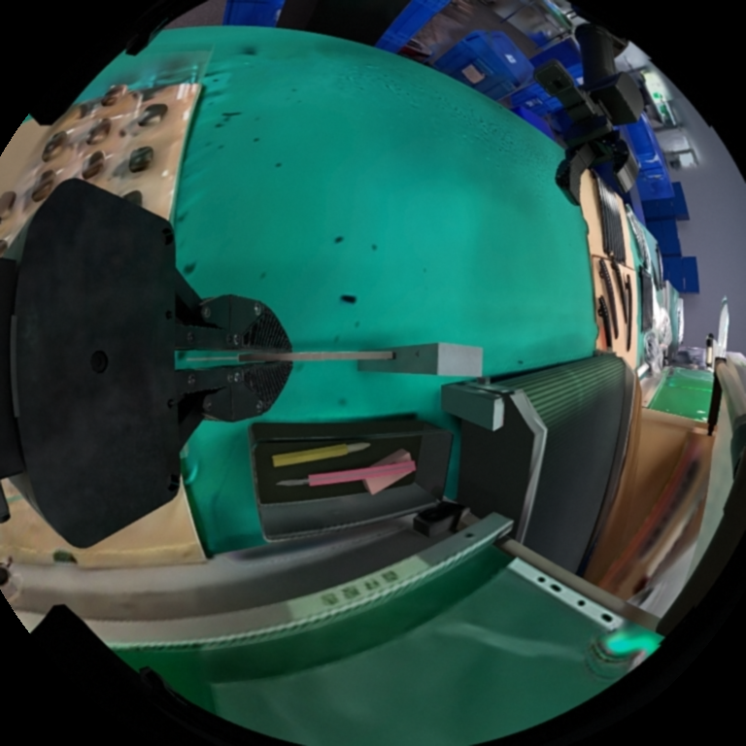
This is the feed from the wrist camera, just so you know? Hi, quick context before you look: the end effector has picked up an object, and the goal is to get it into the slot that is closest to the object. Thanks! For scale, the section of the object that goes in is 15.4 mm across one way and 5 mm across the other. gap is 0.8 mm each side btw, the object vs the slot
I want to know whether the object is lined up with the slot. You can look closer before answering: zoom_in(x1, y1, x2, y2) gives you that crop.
zoom_in(300, 310, 410, 420)
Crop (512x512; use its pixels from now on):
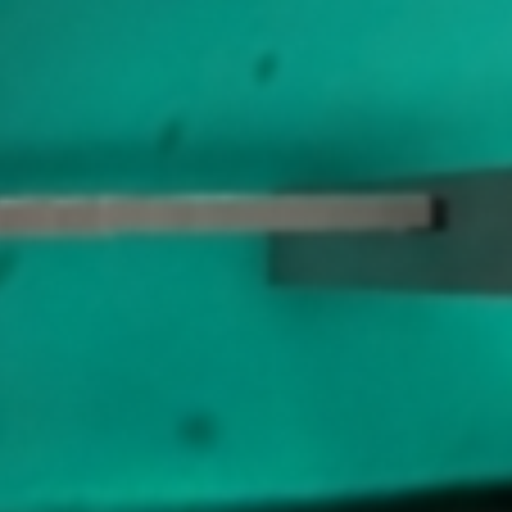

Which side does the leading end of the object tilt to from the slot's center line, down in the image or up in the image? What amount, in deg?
up, 3.8 deg

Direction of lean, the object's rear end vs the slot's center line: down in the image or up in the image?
down
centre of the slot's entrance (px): (420, 211)
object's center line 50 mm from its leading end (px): (118, 214)
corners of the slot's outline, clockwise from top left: (396, 194), (448, 189), (446, 231), (395, 232)
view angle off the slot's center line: 59.8 deg
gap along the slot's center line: 3.3 mm
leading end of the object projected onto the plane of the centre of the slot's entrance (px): (429, 212)
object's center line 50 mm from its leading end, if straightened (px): (119, 192)
